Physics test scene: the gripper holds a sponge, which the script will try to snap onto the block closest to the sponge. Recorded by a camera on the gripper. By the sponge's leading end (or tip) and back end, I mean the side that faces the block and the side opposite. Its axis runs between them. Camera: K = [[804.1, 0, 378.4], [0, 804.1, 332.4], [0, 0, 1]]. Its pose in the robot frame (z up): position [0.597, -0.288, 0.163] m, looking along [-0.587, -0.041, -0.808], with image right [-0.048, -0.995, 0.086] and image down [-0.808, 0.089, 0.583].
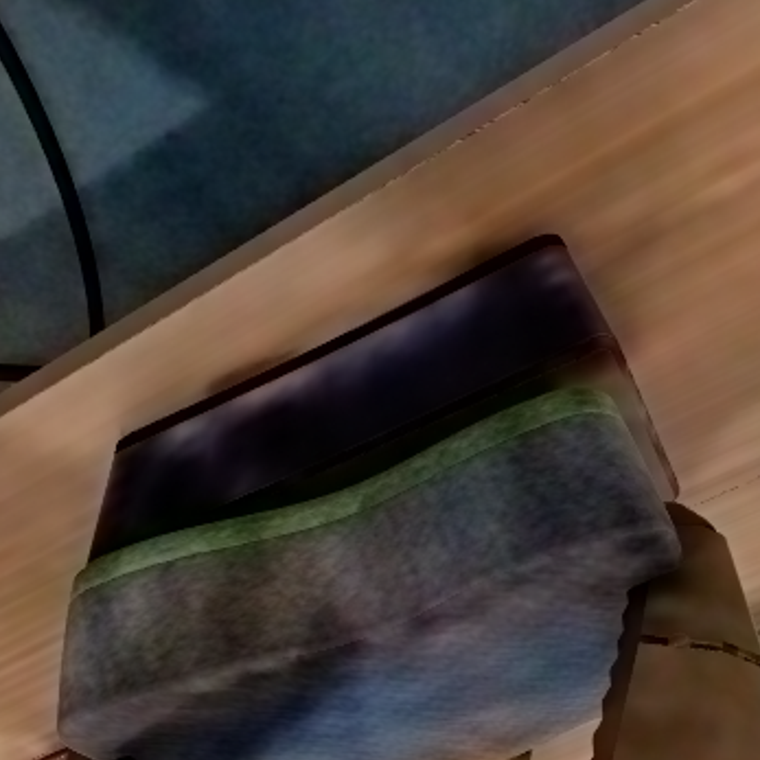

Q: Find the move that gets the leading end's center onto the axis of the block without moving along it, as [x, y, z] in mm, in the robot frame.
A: [2.8, -0.1, 0.0]
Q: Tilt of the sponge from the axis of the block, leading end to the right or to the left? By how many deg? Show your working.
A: Leading end at [389, 566]
30 mm back along its center line: [412, 700]
If it were straight, that would be at [404, 694]
The difference has a component of 7.8 px to the right
At about 5.18 px/mm, that's 7.8 / 5.18 = 1.5 mm
Its back end leans asin(1.5 / 30) = 3° that way, so its leading end points to the left
Answer: left, 3°
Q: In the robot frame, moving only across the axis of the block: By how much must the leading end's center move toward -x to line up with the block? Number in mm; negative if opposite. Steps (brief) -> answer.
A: Move to the right ≈ 0.1 mm, along [0.03, -1.00, 0.00]
Move further from the camera ≈ -2.8 mm, along [-1.00, -0.03, 0.00]
x: 0.1 × 0.03 + -2.8 × -1.0 = 2.8 mm
Answer: -2.8
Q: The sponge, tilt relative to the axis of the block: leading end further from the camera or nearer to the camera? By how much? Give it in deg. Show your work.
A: Leading end at [389, 566]
30 mm back along its center line: [412, 700]
If it were straight, that would be at [404, 694]
The difference has a component of 8.5 px further from the camera
At about 2.8 px/mm, that's 8.5 / 2.8 = 3.0 mm
Its back end leans asin(3.0 / 30) = 6° that way, so its leading end points nearer to the camera
Answer: nearer, 6°
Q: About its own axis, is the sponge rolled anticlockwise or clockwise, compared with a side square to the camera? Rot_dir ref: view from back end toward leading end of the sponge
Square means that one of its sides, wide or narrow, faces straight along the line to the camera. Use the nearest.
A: anticlockwise
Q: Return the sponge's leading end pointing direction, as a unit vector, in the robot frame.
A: [0.10, 0.05, -0.99]
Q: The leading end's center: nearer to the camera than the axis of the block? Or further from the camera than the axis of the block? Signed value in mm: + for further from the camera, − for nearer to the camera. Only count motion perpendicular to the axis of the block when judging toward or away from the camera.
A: 2.8
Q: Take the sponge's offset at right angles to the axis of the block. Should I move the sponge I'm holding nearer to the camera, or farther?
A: I should move it nearer.
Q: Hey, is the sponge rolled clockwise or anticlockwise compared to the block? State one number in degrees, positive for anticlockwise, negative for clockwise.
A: -6
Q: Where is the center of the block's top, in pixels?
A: [386, 536]
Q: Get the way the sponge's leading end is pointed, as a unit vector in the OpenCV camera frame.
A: [-0.14, -0.65, 0.74]
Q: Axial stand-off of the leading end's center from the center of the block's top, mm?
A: 6.2 mm
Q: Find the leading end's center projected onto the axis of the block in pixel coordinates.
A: [388, 558]
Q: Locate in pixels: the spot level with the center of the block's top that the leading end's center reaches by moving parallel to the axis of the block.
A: [386, 544]
